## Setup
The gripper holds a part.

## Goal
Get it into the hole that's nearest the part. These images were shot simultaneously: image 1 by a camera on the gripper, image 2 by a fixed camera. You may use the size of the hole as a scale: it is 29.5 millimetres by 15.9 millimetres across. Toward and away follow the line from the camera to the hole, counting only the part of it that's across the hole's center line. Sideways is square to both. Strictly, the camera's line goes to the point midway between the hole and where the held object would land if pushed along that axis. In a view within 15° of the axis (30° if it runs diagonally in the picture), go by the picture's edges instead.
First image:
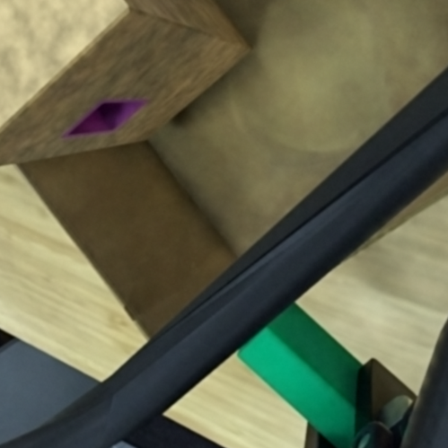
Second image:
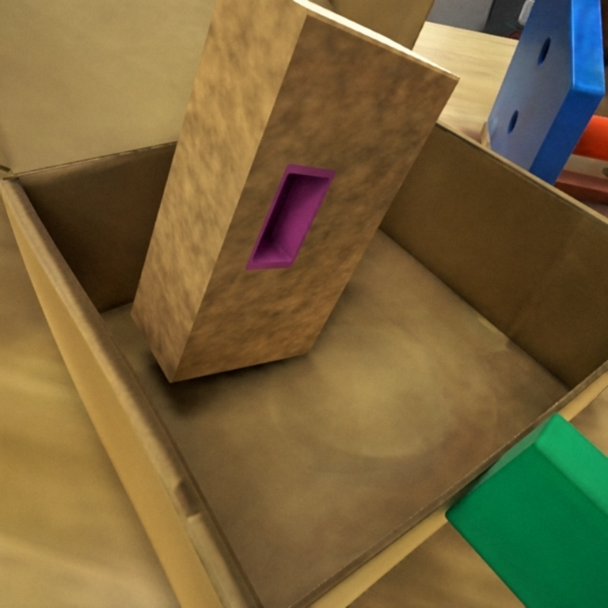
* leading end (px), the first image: [259, 320]
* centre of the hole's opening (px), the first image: [108, 117]
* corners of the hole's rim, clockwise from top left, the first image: [66, 135], [103, 102], [145, 101], [113, 129]
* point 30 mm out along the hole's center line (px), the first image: [163, 191]
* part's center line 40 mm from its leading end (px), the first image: [348, 401]
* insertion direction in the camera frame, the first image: [-0.60, -0.80, 0.03]
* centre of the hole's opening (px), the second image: [289, 221]
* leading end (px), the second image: [497, 464]
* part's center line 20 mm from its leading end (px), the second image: [582, 549]
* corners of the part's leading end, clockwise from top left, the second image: [469, 481], [557, 409], [535, 441], [441, 516]
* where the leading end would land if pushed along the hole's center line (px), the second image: [278, 233]
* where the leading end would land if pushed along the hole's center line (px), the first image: [110, 121]

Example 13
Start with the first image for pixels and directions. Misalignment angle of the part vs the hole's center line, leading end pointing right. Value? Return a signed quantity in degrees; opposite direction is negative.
-10

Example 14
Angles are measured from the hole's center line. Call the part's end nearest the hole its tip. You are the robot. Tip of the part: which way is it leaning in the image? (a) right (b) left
b

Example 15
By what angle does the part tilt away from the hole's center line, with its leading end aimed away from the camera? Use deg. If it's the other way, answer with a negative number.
0

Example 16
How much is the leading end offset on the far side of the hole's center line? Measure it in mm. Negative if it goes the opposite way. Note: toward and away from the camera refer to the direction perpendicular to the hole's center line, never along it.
5

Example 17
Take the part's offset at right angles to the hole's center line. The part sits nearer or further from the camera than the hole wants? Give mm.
Further, 5 mm.

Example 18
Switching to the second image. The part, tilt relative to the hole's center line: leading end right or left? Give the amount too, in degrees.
left, 1°
